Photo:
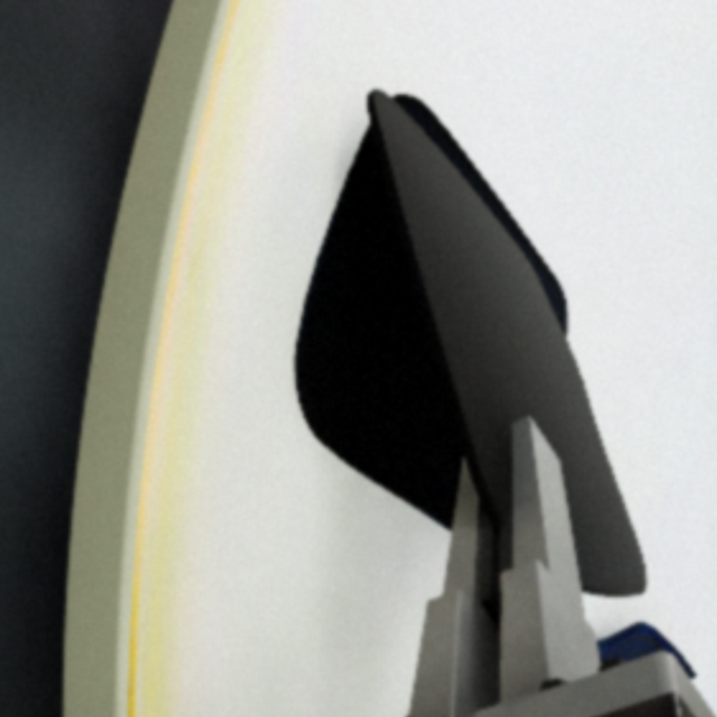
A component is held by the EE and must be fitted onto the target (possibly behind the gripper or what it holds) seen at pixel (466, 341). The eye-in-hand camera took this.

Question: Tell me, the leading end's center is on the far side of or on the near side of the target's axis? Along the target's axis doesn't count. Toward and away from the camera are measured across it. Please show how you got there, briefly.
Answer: Leading end at (520, 359), target at (466, 341)
Gap along the axis ≈ 33.0 mm
Pushed straight on, it lands at (419, 365)
Its miss has a component of 47.9 px to the near side
Scale that way ≈ 1.83 px/mm
Offset = 47.9 / 1.83 = 26.2 mm
Answer: near side
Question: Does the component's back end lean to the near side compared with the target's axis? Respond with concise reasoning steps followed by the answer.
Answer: If it were straight, the component would be seen about 62° from end-on
It's seen about 76° from end-on
Its back end leans 76 - 62 = 14° to the far side, so its leading end points to the near side
Answer: no
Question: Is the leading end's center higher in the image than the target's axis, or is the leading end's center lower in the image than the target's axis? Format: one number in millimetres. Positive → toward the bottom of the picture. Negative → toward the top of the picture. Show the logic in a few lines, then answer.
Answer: Leading end at (520, 359), target at (466, 341)
Gap along the axis ≈ 33.0 mm
Pushed straight on, it lands at (419, 365)
Its miss has a component of 20.9 px toward the bottom of the picture
Scale that way ≈ 3.31 px/mm
Offset = 20.9 / 3.31 = 6.3 mm
Answer: 6.3
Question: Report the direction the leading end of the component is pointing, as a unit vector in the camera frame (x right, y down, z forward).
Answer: [-0.86, 0.42, 0.29]
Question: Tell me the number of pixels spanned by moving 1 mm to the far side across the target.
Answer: 1.7
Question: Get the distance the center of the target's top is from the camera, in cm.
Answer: 24.9 cm
